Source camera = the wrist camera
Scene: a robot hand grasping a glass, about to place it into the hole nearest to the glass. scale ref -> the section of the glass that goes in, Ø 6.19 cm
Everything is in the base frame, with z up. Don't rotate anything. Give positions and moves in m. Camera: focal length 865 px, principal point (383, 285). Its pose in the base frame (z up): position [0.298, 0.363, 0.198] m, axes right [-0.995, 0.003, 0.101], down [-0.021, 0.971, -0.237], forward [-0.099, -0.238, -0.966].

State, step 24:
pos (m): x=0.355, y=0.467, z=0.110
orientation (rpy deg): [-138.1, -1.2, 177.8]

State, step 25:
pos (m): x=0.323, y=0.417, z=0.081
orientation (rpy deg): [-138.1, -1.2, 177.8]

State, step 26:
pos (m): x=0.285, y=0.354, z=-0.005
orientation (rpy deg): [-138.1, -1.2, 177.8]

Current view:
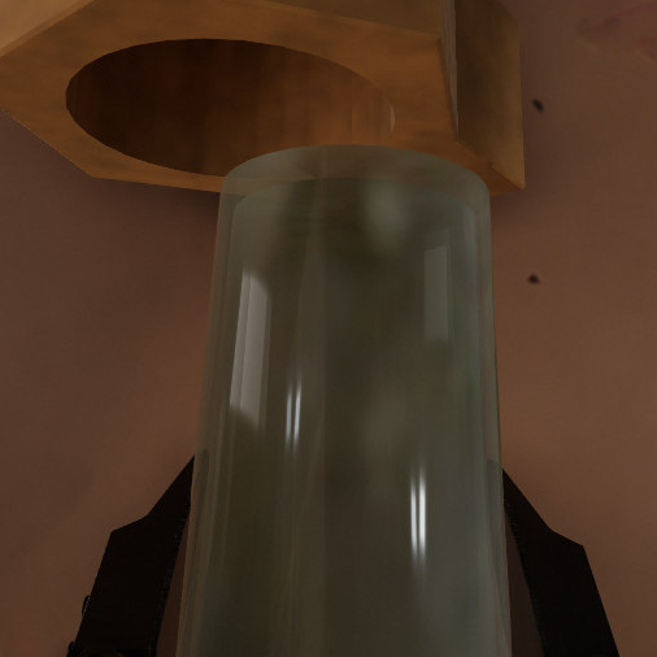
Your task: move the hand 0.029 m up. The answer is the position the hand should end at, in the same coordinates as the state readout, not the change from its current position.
x=0.285, y=0.354, z=0.024
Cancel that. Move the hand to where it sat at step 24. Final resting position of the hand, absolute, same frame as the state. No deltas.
x=0.355, y=0.467, z=0.110
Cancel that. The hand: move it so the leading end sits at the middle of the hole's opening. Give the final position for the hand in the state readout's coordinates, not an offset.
x=0.311, y=0.346, z=0.018
